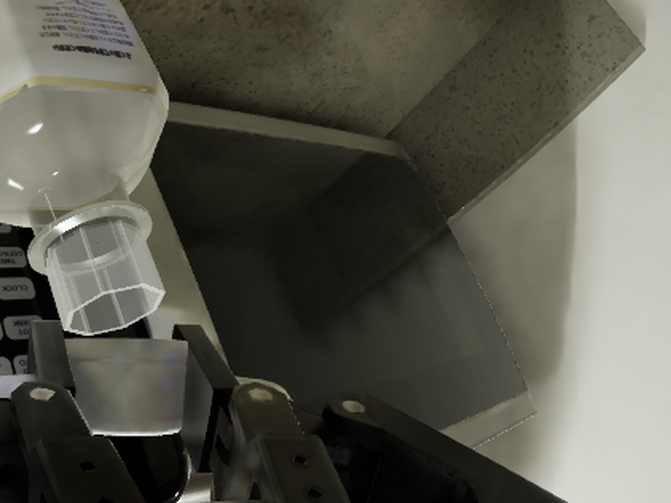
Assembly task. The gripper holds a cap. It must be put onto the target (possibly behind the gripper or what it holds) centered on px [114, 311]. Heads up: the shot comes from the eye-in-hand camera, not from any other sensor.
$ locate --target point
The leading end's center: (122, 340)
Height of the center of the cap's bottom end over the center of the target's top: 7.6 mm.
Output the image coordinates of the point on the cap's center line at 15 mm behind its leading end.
(120, 403)
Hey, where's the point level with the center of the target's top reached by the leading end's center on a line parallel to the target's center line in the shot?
(113, 312)
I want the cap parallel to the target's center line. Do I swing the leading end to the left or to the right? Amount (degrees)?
19.6° left
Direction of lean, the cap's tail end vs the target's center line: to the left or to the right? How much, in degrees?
19.6° left
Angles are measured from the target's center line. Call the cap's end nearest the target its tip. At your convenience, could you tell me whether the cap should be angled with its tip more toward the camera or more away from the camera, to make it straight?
Away
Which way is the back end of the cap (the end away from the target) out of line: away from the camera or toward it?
Away from the camera
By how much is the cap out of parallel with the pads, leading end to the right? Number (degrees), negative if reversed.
0.5
